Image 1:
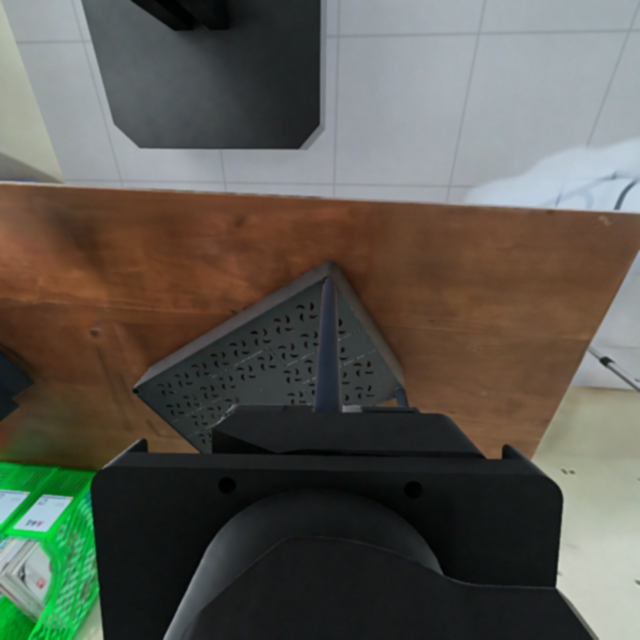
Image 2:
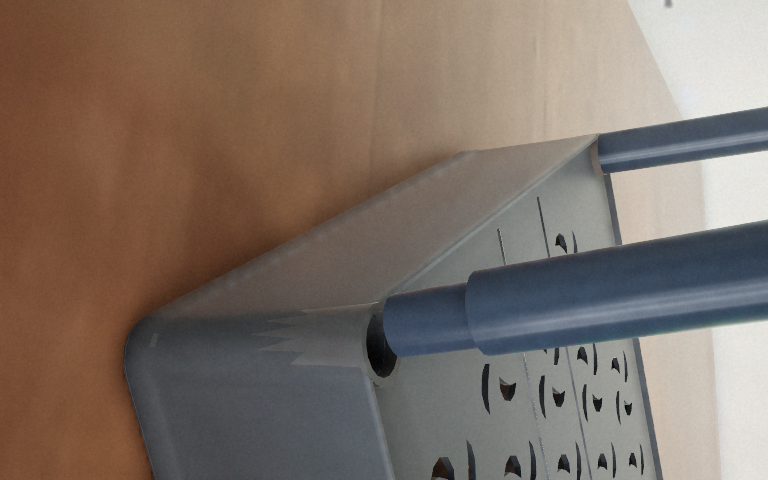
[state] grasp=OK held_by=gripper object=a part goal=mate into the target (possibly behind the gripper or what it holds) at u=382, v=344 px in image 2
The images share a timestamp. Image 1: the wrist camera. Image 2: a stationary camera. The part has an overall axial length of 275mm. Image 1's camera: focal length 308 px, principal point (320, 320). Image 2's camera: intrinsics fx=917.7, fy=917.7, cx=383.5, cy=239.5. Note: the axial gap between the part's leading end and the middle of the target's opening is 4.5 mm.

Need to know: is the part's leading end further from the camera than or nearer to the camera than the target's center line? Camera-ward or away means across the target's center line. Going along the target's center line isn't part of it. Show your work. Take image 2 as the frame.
Image 2: leading end at (399, 325), target at (382, 344)
Image 1: leading end at (329, 282), target at (327, 281)
Let g be the gap along the axis, d the offset away from image 2's camera, and s the offset downward in image 2
s ≈ -3.4 mm
In image 2 it looks 3.6 mm out along the axis: 0.88 g + 0.47 d = 3.6
In image 1 it looks -0.3 mm out along the axis: 0.37 g + 0.85 d + 0.37 s = -0.3
Solving: g = 4.5 mm, d = -0.9 mm
=> Nearer
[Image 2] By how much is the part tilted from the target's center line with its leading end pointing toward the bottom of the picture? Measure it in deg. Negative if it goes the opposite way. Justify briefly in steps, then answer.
Leading end at (399, 325)
50 mm back along its center line: (658, 286)
If it were straight, that would be at (662, 306)
The difference has a component of 19.7 px toward the top of the picture
At about 5.96 px/mm, that's 19.7 / 5.96 = 3.3 mm
Its rear end leans asin(3.3 / 50) = 4° that way, so its leading end points toward the bottom of the picture
=> +4
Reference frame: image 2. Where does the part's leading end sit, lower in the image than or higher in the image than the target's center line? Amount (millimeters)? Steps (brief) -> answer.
Leading end at (399, 325), target at (382, 344)
Gap along the axis ≈ 4.5 mm
Pushed straight in, it lands at (378, 327)
Its miss has a component of 17.5 px toward the top of the picture
Scale that way ≈ 5.12 px/mm
Offset = 17.5 / 5.12 = 3.4 mm
=> 3.4 mm higher
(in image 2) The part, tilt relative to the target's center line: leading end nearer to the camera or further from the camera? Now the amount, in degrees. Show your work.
If it were straight, the part would be seen about 63° from end-on
It's seen about 61° from end-on
Its rear end leans 63 - 61 = 2° nearer to the camera, so its leading end points further from the camera
=> 2 deg further
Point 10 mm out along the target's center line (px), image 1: (326, 284)
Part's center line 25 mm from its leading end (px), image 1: (329, 288)
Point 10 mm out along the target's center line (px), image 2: (428, 341)
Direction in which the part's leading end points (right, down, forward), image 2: [-0.86, 0.18, 0.48]
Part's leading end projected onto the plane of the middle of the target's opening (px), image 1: (329, 280)
